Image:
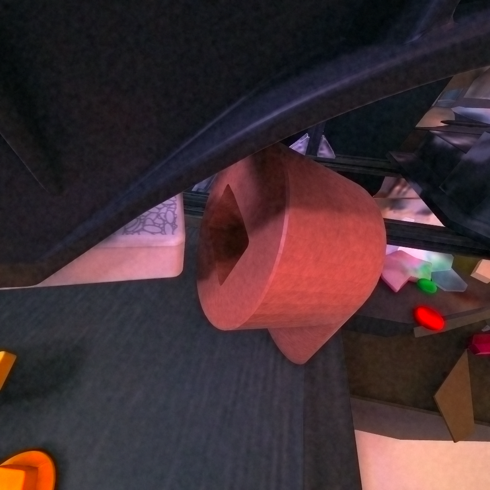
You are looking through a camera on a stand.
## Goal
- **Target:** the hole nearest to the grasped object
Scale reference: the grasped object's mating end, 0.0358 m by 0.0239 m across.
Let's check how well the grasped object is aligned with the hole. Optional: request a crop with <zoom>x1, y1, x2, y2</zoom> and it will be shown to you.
<zoom>120, 110, 330, 320</zoom>
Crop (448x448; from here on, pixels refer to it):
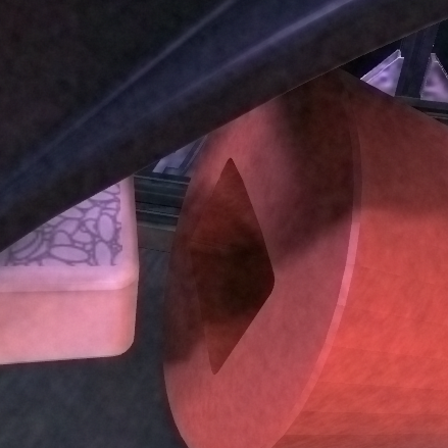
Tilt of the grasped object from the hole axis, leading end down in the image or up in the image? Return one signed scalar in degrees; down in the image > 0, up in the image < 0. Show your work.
Leading end at (132, 228)
10 mm back along its center line: (65, 226)
If it were straight, that would be at (65, 213)
The difference has a component of 13.6 px down in the image
At about 6.52 px/mm, that's 13.6 / 6.52 = 2.1 mm
Its tail end leans asin(2.1 / 10) = 12° that way, so its leading end points up in the image
=> -12
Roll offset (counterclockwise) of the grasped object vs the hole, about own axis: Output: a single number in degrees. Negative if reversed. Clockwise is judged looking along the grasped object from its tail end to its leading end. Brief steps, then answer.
Across its leading end, its midline runs from (127, 156) to (138, 320)
Matched to the hole, that would run from (127, 172) to (139, 306)
So it's rolled about 12° clockwise
=> -12
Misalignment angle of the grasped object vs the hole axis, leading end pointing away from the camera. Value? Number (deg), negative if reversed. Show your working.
If it were straight, the grasped object would be seen about 80° from end-on
It's seen about 87° from end-on
Its tail end leans 87 - 80 = 7° away from the camera, so its leading end points towards the camera
=> -7
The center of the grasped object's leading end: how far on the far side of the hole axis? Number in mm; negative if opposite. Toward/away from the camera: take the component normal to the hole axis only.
-0.7
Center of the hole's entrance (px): (223, 257)
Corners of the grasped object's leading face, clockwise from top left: (129, 100), (142, 275), (135, 354), (126, 200)
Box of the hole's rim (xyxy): [188, 150, 280, 379]
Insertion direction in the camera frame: [0.86, 0.16, 0.48]
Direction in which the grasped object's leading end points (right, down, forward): [0.94, -0.03, 0.35]
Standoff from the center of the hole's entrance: 16.9 mm
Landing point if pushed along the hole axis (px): (226, 249)
